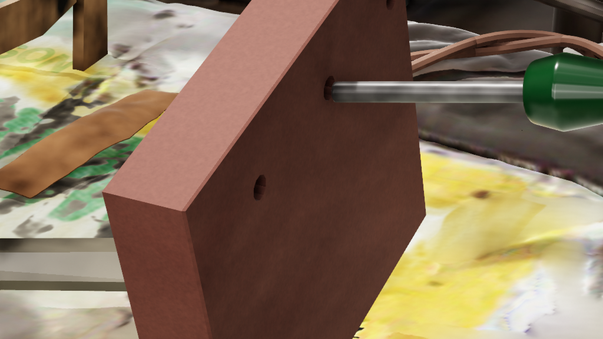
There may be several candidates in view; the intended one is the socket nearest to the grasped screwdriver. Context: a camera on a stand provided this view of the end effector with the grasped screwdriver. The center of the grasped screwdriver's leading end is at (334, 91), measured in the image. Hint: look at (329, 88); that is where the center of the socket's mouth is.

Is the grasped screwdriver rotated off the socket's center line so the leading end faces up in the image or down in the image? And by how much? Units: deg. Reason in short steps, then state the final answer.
Leading end at (334, 91)
50 mm back along its center line: (535, 92)
If it were straight, that would be at (532, 133)
The difference has a component of 40.7 px up in the image
At about 4.4 px/mm, that's 40.7 / 4.4 = 9.2 mm
Its rear end leans asin(9.2 / 50) = 11° that way, so its leading end points down in the image
=> down, 11°

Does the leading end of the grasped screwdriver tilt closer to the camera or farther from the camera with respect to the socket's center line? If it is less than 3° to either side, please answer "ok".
ok
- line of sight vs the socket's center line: 67°
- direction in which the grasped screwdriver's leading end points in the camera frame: [-0.91, -0.02, 0.42]
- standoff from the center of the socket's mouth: 1.3 mm
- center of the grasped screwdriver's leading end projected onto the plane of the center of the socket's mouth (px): (329, 90)
